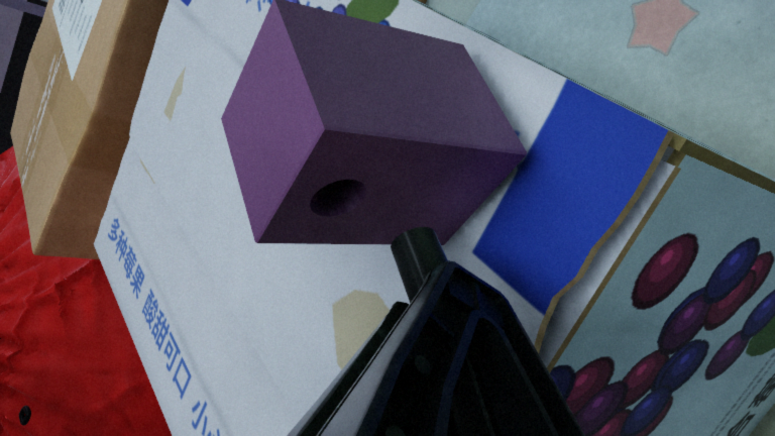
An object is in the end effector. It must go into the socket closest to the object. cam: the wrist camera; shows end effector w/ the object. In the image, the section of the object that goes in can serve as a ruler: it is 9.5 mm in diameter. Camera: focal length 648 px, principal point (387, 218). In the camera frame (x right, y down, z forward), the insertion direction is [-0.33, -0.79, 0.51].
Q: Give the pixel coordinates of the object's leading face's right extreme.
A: (435, 232)

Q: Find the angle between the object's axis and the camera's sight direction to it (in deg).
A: 62

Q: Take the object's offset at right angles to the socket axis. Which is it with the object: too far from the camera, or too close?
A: Too far from the camera, 7.4 mm.

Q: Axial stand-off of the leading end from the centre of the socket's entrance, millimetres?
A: 10.3 mm

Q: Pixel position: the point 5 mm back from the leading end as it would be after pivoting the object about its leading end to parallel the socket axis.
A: (422, 262)

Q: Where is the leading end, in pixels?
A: (412, 240)

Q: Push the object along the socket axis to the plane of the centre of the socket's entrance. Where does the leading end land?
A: (394, 198)

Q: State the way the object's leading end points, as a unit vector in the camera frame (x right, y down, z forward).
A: [-0.31, -0.80, 0.51]

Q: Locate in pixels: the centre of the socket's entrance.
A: (338, 198)
